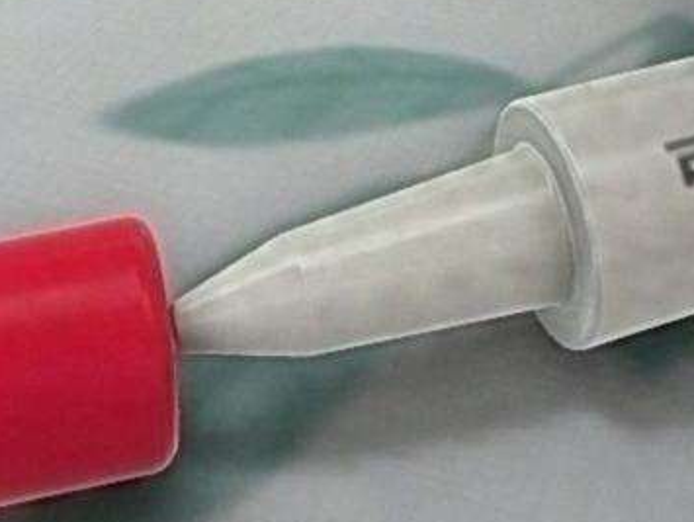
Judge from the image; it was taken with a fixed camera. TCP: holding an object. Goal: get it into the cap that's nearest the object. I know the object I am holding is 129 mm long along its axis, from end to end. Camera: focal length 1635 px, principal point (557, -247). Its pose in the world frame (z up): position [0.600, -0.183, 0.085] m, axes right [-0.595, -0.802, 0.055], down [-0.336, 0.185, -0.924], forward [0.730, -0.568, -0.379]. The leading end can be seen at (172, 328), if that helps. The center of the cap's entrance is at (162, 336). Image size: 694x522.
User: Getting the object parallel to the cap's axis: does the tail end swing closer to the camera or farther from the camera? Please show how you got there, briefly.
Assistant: Leading end at (172, 328)
30 mm back along its center line: (591, 210)
If it were straight, that would be at (605, 240)
The difference has a component of 6.0 px farther from the camera
At about 4.64 px/mm, that's 6.0 / 4.64 = 1.3 mm
Its tail end leans asin(1.3 / 30) = 2° that way, so its leading end points closer to the camera
=> closer

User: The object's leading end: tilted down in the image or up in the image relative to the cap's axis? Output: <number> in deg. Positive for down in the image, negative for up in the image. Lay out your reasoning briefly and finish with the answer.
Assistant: Leading end at (172, 328)
30 mm back along its center line: (591, 210)
If it were straight, that would be at (605, 240)
The difference has a component of 32.1 px up in the image
At about 14.65 px/mm, that's 32.1 / 14.65 = 2.2 mm
Its tail end leans asin(2.2 / 30) = 4° that way, so its leading end points down in the image
=> 4

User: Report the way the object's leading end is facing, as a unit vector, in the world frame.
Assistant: [0.20, 0.98, -0.03]

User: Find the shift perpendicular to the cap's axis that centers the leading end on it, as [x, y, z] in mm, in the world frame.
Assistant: [-0.4, 0.1, -0.1]

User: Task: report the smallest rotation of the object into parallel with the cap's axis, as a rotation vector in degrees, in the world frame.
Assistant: [1, 0, -5]

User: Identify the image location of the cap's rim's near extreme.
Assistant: (171, 335)

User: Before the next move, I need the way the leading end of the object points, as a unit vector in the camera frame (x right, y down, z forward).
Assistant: [-0.90, 0.14, -0.40]

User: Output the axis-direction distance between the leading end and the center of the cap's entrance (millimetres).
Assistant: 0.7 mm

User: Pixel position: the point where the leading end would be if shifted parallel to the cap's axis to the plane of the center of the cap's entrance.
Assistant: (161, 331)
